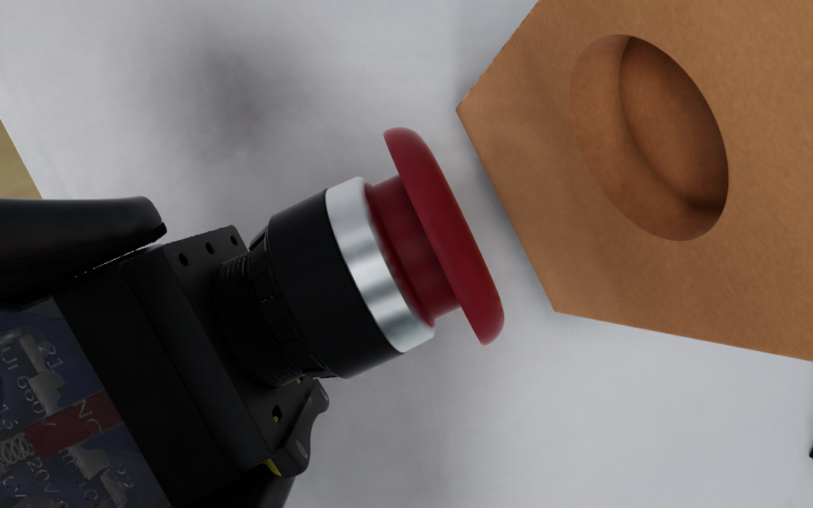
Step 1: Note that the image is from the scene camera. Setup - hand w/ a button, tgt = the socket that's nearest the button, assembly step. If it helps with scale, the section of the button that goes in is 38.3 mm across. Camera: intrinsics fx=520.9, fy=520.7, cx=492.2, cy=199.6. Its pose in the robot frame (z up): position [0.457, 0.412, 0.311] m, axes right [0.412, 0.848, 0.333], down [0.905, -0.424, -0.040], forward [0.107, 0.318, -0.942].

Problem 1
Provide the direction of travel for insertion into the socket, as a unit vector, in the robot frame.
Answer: [0.00, 1.00, 0.00]

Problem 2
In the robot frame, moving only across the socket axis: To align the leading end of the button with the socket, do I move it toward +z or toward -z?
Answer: +z

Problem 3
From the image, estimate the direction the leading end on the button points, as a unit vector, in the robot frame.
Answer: [0.00, 0.97, 0.22]

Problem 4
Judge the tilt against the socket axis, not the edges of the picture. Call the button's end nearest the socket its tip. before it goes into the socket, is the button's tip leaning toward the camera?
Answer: yes

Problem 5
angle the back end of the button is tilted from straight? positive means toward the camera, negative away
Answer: -13°

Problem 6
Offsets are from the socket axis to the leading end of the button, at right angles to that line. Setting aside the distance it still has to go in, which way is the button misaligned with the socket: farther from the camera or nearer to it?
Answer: Farther
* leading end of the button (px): [465, 223]
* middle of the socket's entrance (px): [636, 143]
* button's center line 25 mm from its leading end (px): [325, 289]
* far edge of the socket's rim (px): [587, 167]
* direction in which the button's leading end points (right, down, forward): [0.90, -0.42, 0.10]
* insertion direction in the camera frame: [0.85, -0.42, 0.32]
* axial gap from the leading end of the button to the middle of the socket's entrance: 34.2 mm
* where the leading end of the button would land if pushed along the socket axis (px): [624, 143]
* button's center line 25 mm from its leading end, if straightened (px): [322, 296]
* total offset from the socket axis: 3.6 mm
